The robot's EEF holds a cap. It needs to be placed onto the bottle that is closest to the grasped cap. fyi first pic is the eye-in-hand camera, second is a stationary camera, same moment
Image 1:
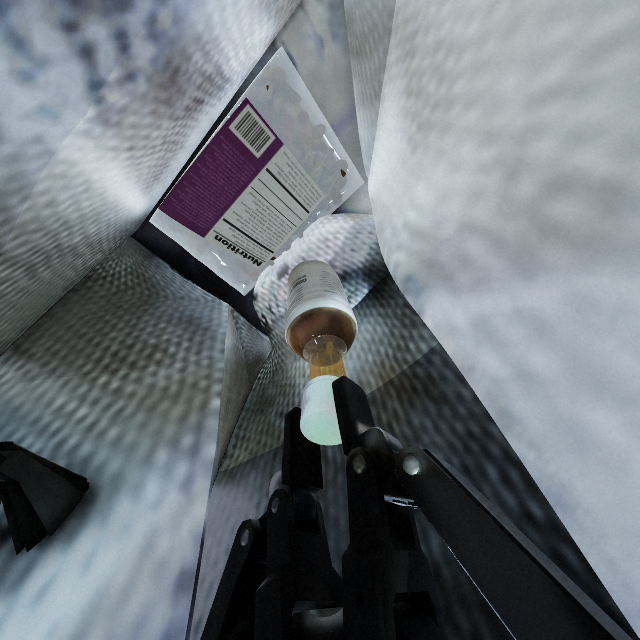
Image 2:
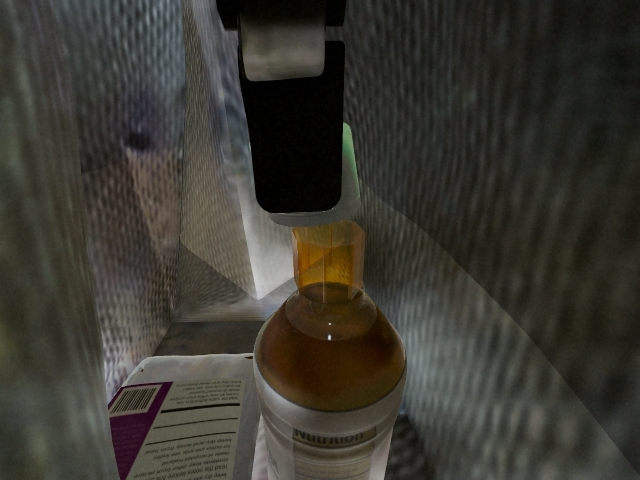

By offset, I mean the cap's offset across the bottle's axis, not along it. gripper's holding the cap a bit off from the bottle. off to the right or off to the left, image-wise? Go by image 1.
to the left

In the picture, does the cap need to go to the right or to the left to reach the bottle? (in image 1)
It needs to go to the right.

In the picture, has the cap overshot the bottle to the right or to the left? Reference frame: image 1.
It has overshot to the left.

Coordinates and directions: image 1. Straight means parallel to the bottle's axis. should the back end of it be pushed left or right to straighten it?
right

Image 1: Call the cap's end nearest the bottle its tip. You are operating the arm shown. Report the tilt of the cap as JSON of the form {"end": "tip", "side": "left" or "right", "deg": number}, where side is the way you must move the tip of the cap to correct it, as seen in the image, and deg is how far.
{"end": "tip", "side": "left", "deg": 4}

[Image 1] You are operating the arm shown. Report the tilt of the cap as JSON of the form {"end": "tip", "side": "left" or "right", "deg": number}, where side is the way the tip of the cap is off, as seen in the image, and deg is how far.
{"end": "tip", "side": "right", "deg": 4}

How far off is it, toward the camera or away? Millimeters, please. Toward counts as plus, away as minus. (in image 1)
+3.9 mm

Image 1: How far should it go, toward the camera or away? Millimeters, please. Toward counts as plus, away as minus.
-3.9 mm

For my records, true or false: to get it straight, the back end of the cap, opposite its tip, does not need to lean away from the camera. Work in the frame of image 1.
False

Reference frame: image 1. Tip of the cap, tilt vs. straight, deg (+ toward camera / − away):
-6°
